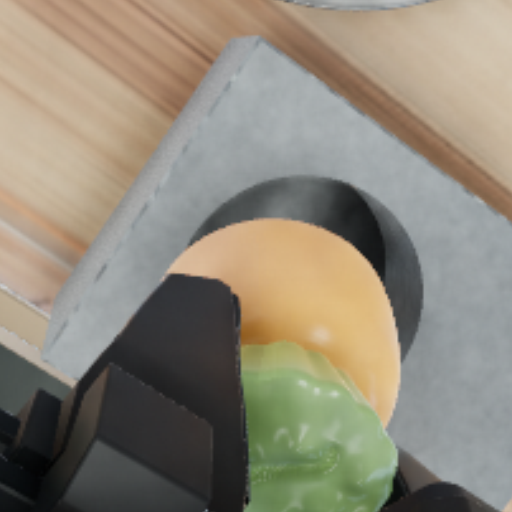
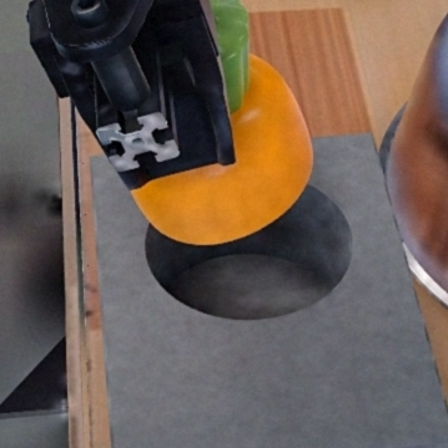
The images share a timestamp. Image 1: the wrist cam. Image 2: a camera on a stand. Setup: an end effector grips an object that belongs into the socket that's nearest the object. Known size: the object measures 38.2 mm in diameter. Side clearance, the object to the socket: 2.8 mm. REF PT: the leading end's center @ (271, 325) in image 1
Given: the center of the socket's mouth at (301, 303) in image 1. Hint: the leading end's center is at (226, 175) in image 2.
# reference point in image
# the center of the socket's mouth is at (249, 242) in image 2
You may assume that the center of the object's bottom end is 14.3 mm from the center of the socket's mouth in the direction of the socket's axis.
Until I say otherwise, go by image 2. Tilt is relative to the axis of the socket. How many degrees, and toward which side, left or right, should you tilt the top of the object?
16 degrees, right

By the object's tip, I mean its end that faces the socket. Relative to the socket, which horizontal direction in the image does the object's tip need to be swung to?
Left

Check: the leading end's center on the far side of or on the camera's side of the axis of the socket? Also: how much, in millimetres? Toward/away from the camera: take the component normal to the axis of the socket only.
Far side, 5.4 mm

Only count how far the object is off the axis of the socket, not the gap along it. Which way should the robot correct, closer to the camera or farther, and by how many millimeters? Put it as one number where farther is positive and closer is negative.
-5.4 mm

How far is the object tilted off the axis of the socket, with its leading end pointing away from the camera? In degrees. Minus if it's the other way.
5

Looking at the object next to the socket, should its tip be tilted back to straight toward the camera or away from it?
Its tip should be tilted back toward the camera.

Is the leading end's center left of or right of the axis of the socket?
Left

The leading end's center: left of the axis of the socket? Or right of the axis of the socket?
Left
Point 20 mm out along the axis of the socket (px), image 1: (322, 333)
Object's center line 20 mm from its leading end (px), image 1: (272, 394)
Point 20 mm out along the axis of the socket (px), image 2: (249, 174)
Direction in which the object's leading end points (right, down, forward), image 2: [0.26, 0.67, 0.70]
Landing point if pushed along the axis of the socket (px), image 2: (226, 223)
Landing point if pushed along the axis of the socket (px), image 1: (259, 304)

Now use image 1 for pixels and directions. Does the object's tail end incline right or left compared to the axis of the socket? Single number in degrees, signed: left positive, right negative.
7

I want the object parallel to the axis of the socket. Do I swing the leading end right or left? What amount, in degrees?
Left, 7°
